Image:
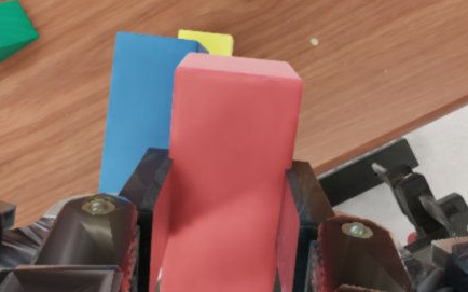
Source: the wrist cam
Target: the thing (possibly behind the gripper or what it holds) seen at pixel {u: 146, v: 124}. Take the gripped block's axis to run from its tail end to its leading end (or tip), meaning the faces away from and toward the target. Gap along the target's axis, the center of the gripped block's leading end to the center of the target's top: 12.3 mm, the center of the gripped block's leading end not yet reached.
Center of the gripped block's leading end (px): [228, 154]
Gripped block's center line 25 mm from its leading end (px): [227, 188]
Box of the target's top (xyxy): [95, 29, 199, 218]
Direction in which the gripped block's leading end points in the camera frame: [-0.01, -0.27, 0.96]
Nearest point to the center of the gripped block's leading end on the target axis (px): [135, 125]
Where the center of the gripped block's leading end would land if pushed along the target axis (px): [231, 150]
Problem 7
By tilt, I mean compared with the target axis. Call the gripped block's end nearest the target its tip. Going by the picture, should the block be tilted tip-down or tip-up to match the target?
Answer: tip-down
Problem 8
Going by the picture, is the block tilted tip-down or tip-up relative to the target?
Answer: tip-up
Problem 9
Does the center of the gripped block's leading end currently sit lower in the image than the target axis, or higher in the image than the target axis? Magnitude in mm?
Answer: Lower, 8.6 mm
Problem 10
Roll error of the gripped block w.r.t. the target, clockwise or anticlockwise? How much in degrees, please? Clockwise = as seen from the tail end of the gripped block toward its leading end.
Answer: Anticlockwise, 1°
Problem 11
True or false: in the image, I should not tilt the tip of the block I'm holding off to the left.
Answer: True
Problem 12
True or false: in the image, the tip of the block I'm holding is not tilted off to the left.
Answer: False
